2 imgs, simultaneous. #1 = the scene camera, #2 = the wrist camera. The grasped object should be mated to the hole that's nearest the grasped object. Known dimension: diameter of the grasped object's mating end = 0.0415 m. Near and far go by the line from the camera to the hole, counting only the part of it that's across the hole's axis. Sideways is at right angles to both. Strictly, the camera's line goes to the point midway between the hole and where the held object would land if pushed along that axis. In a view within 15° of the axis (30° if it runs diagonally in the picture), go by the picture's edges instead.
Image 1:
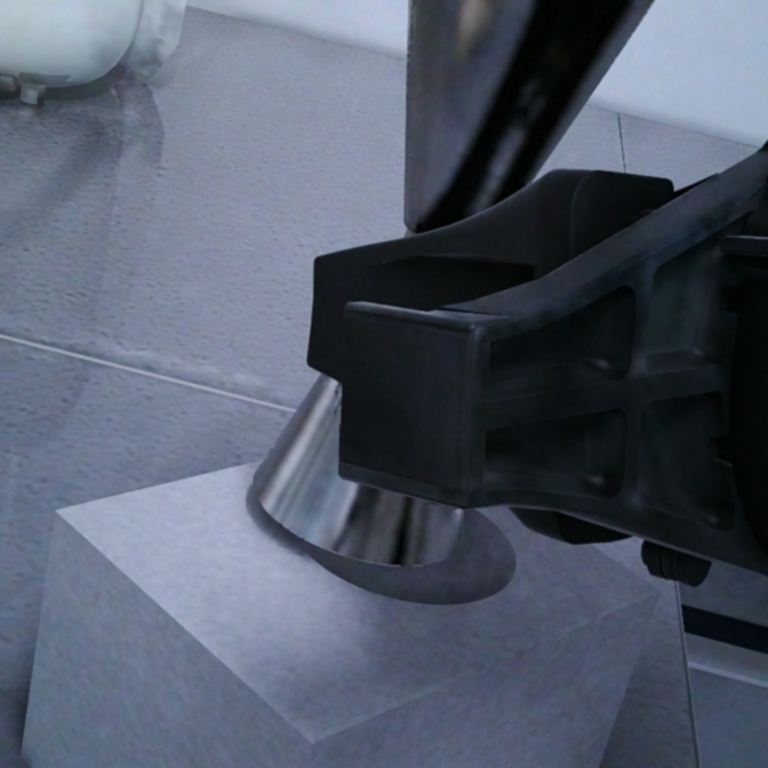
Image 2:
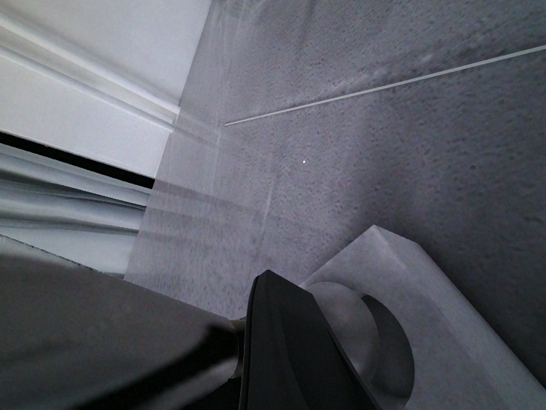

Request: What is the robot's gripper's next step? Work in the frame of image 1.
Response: Tilt the grasped object's rear end 3.6 degrees to the left and 3.0 degrees toward the viewer, pivoting on its leading end. Shift the grasped object 10 mm to the right and 1 mm toward the viewer. Then slide it straight in.
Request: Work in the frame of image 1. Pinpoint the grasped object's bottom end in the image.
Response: [358, 506]
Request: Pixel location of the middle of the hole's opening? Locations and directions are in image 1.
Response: [404, 537]
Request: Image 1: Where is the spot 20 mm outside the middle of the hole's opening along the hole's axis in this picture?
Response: [428, 445]
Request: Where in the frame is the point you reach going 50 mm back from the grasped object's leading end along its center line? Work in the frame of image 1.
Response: [435, 264]
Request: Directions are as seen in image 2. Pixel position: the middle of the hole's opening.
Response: [353, 349]
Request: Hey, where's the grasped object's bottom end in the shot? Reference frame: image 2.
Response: [328, 334]
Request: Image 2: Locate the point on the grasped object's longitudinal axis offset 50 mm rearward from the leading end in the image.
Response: [236, 347]
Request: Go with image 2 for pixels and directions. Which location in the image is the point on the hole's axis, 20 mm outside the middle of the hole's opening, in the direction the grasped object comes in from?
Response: [323, 357]
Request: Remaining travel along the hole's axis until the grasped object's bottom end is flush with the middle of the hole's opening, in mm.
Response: 3 mm
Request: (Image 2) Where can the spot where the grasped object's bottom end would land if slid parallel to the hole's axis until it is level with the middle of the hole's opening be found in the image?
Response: [333, 333]
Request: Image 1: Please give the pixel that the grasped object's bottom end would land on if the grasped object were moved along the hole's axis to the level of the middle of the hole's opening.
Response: [354, 521]
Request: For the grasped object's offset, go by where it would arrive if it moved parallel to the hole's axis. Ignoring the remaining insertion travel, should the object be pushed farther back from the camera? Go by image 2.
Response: No.
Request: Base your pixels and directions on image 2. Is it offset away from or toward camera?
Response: Away
